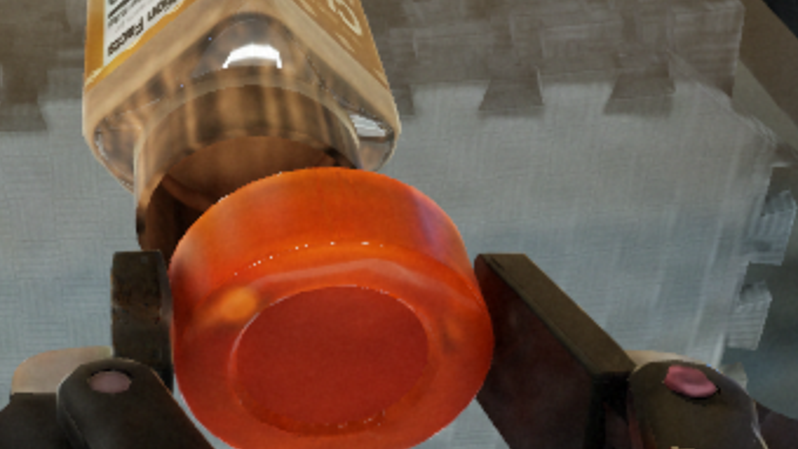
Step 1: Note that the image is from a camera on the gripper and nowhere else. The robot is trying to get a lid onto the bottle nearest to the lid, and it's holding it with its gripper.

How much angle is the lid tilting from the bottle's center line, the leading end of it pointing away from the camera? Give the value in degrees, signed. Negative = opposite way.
1.7
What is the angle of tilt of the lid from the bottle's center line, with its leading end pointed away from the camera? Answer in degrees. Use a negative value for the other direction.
1.7
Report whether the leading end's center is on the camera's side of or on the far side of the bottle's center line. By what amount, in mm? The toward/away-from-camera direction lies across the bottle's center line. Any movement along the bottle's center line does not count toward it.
3 mm to the far side
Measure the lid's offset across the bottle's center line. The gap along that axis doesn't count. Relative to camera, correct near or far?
Near
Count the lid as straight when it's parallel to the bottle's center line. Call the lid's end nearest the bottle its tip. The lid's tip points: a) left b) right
a
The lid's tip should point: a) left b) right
b
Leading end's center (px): [315, 288]
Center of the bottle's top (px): [252, 224]
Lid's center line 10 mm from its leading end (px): [326, 336]
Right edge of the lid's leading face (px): [469, 263]
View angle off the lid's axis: 43.2°
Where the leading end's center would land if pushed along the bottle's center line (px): [303, 229]
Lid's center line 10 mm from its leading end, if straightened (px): [325, 338]
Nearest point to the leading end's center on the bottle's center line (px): [261, 282]
